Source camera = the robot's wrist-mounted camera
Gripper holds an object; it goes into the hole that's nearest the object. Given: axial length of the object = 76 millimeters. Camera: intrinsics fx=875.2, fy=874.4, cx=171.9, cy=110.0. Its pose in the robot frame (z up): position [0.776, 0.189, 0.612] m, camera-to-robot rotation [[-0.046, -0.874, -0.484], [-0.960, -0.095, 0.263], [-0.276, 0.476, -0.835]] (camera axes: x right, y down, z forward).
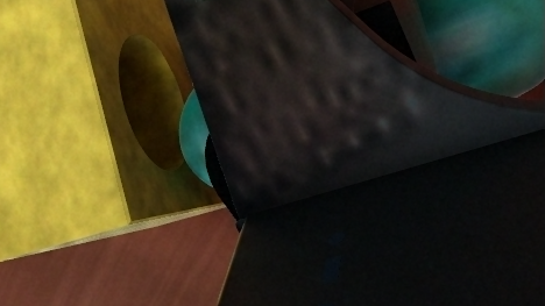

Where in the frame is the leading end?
(184, 154)
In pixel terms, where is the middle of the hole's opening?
(154, 101)
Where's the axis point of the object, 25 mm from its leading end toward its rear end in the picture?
(301, 107)
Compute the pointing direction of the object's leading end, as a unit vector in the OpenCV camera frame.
[-0.90, 0.37, 0.22]
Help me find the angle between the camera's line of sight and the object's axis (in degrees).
76.8
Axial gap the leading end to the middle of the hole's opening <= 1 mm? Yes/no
Yes
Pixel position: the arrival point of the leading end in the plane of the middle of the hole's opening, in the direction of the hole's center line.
(181, 155)
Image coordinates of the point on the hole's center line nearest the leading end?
(158, 100)
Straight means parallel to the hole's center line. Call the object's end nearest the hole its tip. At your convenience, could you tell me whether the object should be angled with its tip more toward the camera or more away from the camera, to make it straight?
Away
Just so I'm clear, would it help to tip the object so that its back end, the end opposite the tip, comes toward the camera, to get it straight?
Yes
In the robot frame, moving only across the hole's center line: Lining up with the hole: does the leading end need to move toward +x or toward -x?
+x
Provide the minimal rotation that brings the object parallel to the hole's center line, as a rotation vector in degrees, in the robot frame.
[-13, -6, 2]
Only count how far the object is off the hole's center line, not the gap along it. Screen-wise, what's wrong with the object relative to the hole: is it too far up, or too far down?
It's too far down on the screen.
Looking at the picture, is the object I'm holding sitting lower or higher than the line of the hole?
lower
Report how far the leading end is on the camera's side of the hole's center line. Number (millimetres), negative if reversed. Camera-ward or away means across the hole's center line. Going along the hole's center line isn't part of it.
-3
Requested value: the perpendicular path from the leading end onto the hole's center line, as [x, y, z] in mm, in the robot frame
[11.0, 5.2, -1.3]
